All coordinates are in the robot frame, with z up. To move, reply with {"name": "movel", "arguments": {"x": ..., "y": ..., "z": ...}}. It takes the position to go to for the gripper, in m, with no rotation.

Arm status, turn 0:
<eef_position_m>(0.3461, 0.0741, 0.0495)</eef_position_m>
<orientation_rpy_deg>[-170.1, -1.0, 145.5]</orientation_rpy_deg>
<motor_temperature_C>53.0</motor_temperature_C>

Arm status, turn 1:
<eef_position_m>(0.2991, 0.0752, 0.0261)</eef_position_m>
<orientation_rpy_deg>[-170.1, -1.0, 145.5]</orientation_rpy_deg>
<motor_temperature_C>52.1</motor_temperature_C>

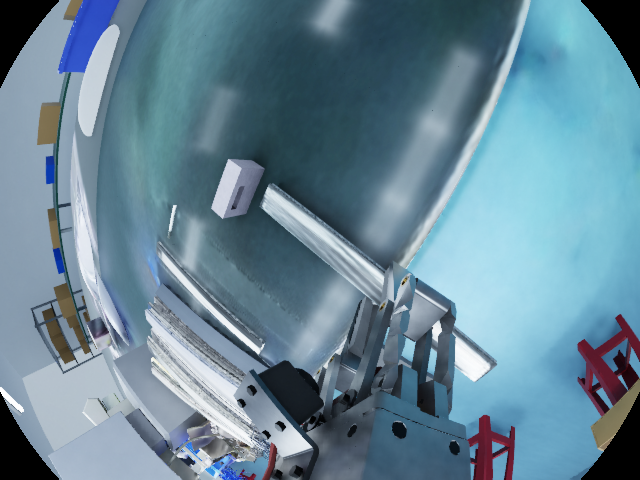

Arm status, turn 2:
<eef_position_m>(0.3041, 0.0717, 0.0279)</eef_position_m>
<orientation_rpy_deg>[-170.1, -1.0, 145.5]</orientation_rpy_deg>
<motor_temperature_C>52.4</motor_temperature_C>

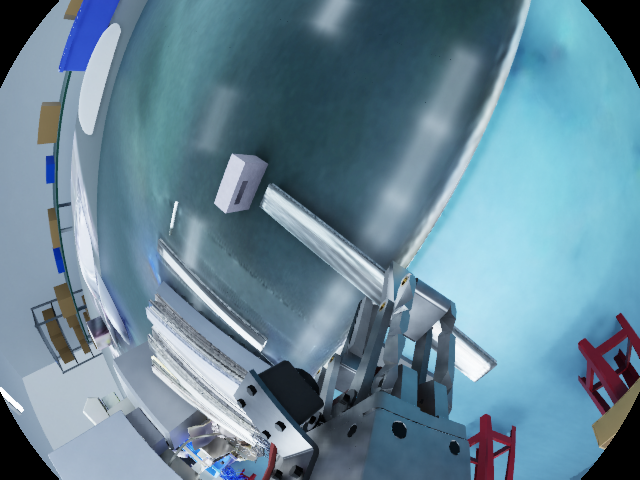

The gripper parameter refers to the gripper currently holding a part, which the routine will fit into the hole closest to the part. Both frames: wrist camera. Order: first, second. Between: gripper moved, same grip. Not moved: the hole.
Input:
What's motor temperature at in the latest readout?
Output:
52.4 C

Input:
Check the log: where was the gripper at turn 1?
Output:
(0.2991, 0.0752, 0.0261)

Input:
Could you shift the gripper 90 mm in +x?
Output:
{"name": "movel", "arguments": {"x": 0.3941, "y": 0.0717, "z": 0.0279}}
